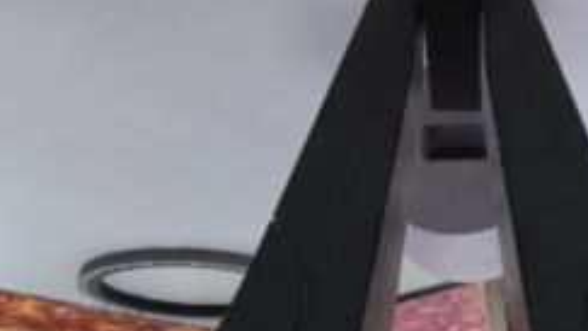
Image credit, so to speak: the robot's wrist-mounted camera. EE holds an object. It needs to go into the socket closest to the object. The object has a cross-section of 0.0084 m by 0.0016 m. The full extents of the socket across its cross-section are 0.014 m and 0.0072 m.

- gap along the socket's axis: 23.9 mm
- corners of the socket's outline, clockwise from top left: [421, 125], [494, 122], [495, 158], [420, 161]
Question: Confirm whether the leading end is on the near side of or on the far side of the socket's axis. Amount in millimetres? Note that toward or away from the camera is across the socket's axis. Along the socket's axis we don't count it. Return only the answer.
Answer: 4.5 mm to the near side
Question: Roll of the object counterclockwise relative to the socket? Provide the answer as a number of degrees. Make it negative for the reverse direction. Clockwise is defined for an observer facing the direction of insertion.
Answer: -3
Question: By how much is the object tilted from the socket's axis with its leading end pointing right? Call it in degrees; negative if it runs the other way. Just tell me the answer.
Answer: -4
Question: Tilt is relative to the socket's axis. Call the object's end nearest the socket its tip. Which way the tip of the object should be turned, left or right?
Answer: It should be turned to the right.
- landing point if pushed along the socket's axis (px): [466, 163]
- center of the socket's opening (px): [458, 141]
